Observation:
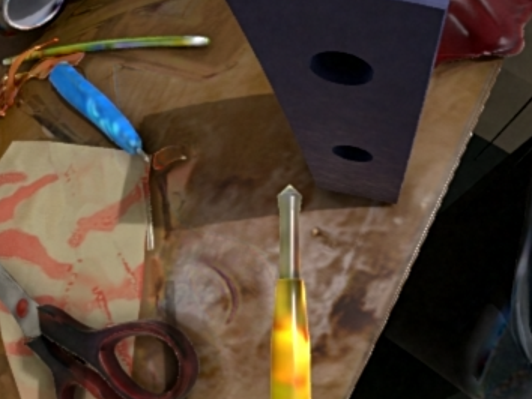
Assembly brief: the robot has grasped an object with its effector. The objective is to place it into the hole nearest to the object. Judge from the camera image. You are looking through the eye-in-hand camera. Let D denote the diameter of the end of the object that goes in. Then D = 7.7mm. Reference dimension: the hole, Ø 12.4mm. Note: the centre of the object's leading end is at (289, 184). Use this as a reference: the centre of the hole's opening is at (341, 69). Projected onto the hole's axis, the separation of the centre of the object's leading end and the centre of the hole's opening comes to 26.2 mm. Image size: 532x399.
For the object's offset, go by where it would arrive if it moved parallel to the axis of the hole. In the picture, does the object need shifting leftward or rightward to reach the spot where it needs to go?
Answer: It needs shifting rightward.
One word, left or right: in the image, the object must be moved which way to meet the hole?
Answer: right
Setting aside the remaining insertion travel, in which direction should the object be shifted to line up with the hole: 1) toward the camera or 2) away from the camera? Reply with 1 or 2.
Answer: 1
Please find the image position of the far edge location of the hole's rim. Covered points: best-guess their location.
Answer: (336, 83)
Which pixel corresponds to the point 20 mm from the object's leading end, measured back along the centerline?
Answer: (289, 287)
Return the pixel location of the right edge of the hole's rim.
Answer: (373, 77)
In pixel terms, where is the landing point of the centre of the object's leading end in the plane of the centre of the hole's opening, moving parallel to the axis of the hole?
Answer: (318, 73)
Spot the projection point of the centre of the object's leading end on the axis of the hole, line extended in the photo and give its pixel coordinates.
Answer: (313, 184)
